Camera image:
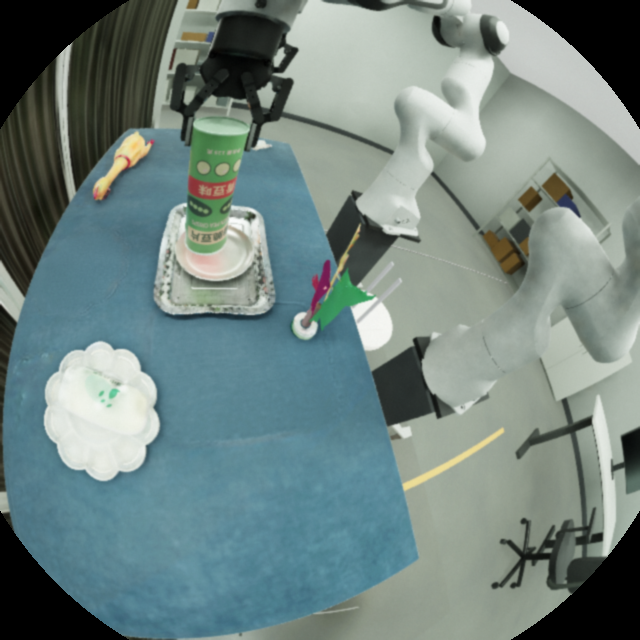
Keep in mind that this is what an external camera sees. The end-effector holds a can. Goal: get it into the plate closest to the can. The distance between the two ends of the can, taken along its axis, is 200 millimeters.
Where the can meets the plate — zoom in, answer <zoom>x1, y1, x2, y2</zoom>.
<zoom>90, 80, 340, 330</zoom>
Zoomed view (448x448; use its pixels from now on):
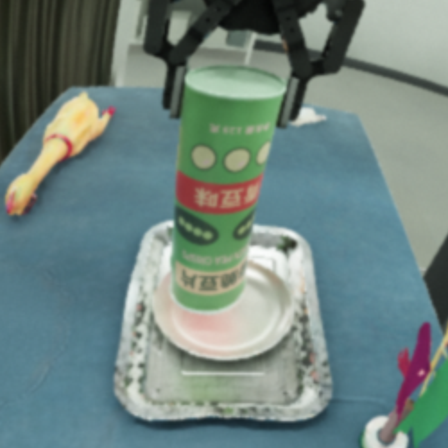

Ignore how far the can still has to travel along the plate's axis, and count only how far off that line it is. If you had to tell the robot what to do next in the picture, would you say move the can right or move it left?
I'd say move it right.

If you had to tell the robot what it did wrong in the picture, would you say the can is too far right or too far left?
I'd say it's too far left.

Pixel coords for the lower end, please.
[207, 288]

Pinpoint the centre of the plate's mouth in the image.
[224, 301]

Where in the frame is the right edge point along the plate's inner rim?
[292, 307]

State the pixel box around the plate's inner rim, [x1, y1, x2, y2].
[154, 255, 291, 356]

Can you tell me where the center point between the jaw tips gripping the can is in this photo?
[228, 120]

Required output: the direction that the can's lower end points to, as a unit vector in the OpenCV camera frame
[-0.37, 0.49, 0.79]

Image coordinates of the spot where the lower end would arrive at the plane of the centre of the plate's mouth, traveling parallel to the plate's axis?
[206, 297]
